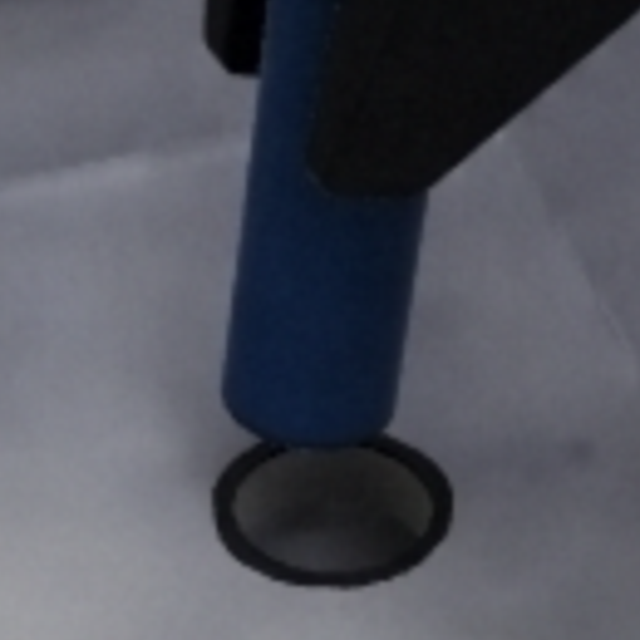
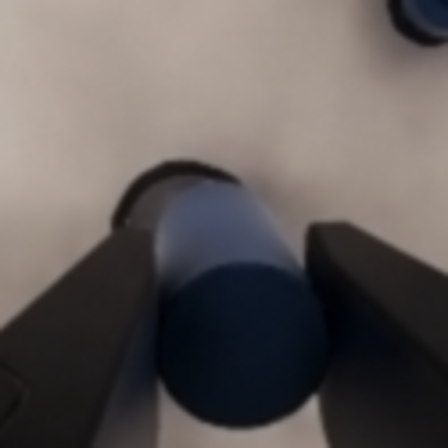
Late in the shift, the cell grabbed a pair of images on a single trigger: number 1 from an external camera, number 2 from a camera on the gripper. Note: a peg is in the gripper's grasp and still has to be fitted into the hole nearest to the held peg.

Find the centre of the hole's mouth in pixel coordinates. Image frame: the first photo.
(332, 504)
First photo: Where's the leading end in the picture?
(307, 399)
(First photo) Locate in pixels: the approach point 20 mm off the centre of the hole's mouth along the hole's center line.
(336, 341)
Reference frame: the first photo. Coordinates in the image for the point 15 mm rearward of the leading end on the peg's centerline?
(325, 268)
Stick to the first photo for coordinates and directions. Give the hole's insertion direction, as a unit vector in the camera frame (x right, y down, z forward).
[0.08, 0.72, 0.69]
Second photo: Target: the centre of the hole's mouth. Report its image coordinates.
(187, 237)
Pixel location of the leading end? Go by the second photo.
(216, 238)
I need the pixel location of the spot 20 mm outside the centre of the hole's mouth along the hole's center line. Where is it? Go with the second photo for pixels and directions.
(189, 252)
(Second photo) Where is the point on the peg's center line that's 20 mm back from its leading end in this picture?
(225, 273)
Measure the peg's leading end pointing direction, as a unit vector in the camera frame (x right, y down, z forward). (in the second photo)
[0.00, 0.05, 1.00]
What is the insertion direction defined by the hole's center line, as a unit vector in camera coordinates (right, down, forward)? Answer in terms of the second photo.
[0.01, 0.16, 0.99]
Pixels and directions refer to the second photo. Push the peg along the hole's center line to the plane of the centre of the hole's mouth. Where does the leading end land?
(213, 231)
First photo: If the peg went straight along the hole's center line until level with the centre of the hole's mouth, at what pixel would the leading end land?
(306, 482)
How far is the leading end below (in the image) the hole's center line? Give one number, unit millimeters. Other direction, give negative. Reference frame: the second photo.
-0.8
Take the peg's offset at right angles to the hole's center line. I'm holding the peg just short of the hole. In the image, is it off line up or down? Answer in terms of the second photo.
up
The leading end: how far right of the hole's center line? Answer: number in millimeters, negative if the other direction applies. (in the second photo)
3.8
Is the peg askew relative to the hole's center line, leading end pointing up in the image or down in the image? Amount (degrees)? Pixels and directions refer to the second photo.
6° up
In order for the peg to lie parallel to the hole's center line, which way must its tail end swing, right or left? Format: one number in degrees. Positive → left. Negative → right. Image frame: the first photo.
5
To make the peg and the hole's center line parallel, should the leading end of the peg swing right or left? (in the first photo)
Right
